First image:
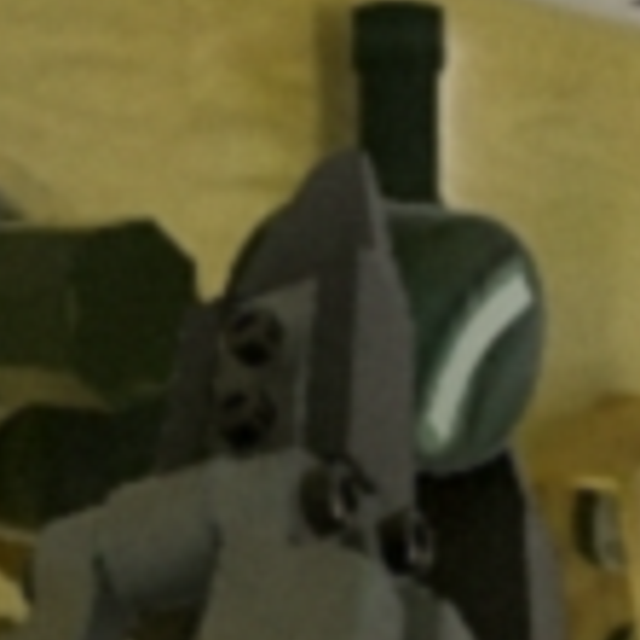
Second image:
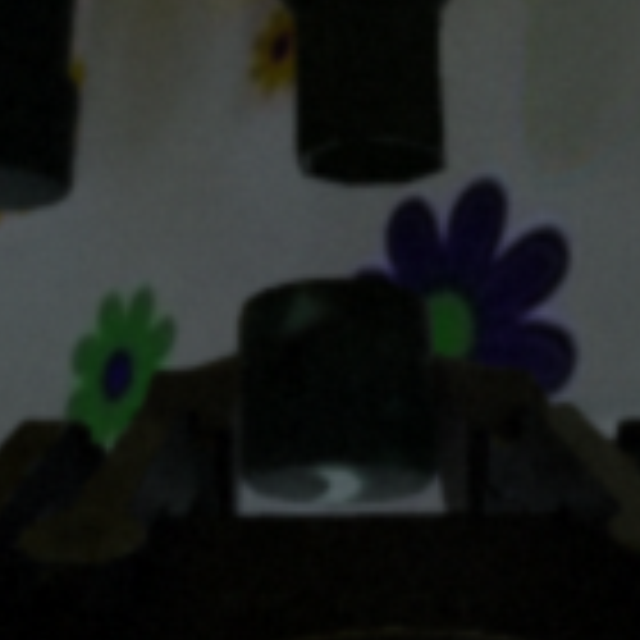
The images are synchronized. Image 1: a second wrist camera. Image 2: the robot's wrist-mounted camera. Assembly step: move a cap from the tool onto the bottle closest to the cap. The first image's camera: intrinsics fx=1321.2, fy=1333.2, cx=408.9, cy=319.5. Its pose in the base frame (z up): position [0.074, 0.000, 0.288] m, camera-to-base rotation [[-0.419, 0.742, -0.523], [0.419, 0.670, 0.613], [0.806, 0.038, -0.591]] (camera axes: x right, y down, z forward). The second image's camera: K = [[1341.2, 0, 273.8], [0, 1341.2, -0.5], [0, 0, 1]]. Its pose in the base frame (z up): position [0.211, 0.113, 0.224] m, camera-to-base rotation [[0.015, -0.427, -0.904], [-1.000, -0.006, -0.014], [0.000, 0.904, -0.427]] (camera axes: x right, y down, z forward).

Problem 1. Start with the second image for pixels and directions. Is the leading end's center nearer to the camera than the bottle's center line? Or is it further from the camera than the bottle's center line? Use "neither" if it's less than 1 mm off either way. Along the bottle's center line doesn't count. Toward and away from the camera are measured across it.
Further

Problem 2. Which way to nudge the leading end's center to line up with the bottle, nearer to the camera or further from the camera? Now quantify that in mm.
6.1 mm nearer

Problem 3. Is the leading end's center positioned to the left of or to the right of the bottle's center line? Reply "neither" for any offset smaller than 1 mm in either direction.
Left

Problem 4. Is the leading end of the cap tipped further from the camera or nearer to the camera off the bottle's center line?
Further

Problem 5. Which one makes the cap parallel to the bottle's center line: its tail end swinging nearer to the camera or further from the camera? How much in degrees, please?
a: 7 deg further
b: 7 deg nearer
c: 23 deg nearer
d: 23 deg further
a

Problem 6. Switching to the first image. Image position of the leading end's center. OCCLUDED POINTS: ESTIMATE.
[305, 314]

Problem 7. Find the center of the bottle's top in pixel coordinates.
[134, 313]

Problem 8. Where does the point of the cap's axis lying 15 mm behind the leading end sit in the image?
[390, 330]

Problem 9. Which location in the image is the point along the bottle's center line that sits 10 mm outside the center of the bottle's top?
[187, 315]

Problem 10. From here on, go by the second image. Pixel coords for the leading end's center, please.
[334, 305]

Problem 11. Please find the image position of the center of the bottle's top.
[372, 163]

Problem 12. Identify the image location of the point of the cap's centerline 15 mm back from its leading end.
[336, 396]

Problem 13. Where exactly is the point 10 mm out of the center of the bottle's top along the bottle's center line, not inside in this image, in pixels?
[374, 221]

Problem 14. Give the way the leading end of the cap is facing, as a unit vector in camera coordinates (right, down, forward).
[0.00, -0.85, 0.53]

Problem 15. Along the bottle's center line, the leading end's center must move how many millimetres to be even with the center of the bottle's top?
22.3 mm

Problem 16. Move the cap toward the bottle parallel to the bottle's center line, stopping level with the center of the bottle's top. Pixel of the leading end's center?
[332, 175]

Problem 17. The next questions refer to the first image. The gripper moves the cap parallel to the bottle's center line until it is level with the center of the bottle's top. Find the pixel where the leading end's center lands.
[184, 308]
